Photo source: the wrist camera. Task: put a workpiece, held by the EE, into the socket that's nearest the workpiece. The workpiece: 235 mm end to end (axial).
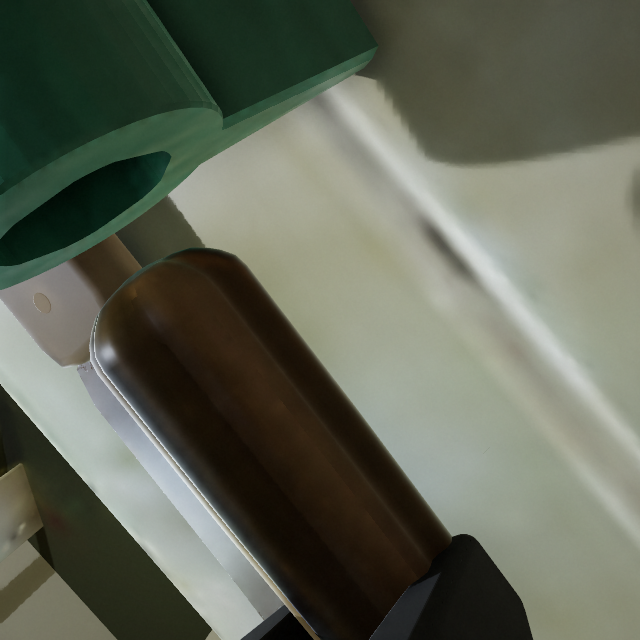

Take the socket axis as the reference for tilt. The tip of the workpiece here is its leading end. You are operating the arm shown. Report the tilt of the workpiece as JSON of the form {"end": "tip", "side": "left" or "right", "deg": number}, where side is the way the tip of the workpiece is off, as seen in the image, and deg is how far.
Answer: {"end": "tip", "side": "left", "deg": 4}
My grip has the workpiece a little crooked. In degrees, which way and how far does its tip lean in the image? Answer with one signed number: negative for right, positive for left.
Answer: 4°
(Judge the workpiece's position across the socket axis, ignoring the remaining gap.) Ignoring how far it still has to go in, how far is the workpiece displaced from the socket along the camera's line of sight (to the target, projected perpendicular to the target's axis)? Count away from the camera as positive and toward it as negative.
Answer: -4.5 mm
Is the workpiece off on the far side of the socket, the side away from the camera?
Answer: No
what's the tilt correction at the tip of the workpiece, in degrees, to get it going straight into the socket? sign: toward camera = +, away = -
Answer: -4°
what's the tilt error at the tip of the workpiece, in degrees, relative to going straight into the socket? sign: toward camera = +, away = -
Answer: +4°
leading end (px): x=134, y=274
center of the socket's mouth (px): x=87, y=210
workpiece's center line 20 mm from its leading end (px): x=238, y=397
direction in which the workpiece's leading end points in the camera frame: [-0.60, -0.77, -0.19]
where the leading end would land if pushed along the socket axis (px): x=82, y=201
